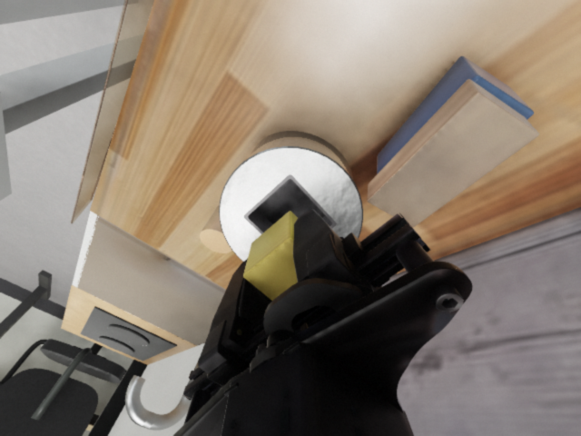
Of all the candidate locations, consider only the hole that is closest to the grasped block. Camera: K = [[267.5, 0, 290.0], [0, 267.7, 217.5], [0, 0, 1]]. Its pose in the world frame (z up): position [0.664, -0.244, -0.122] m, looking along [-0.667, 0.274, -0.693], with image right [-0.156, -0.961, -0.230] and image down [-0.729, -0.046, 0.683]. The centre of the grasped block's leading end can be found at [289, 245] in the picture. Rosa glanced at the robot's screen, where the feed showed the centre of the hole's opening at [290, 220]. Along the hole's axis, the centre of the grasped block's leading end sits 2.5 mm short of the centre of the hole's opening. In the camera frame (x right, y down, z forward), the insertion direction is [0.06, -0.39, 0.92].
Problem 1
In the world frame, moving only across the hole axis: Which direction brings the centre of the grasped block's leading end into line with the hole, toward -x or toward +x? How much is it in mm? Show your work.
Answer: Move to the right ≈ -1.6 mm, along [-0.25, -0.96, -0.14]
Move away from the viewer ≈ -12.8 mm, along [-0.91, 0.18, 0.38]
x: -1.6 × -0.25 + -12.8 × -0.91 = 12.0 mm
Answer: 12.0 mm +x

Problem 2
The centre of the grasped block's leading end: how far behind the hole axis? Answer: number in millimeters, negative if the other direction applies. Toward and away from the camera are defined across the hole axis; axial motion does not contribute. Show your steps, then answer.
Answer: Leading end at [289, 245], hole at [290, 220]
Gap along the axis ≈ 2.5 mm
Pushed straight in, it lands at [290, 242]
Its miss has a component of 22.3 px away from the viewer
Scale that way ≈ 1.74 px/mm
Offset = 22.3 / 1.74 = 12.8 mm
Answer: 12.8

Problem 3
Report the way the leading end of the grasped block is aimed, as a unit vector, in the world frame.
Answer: [-0.31, 0.27, -0.91]

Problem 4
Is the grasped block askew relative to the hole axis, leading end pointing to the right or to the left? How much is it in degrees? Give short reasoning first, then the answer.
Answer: Leading end at [289, 245]
20 mm back along its center line: [289, 267]
If it were straight, that would be at [287, 266]
The difference has a component of 2.7 px to the right
At about 2.23 px/mm, that's 2.7 / 2.23 = 1.2 mm
Its tail end leans asin(1.2 / 20) = 3° that way, so its leading end points to the left
Answer: 3 deg left

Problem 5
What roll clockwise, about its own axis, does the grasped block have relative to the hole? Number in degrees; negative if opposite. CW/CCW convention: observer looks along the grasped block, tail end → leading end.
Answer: 0

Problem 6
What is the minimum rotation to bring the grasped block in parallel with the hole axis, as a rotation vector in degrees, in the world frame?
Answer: [-3, 2, 1]

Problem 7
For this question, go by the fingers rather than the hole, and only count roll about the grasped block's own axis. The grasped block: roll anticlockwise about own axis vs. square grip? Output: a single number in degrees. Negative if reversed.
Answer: -1
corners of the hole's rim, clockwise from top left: [246, 216], [290, 177], [333, 223], [289, 257]
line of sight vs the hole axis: 24 deg
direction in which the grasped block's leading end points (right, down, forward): [0.00, -0.41, 0.91]
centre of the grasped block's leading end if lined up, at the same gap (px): [289, 222]
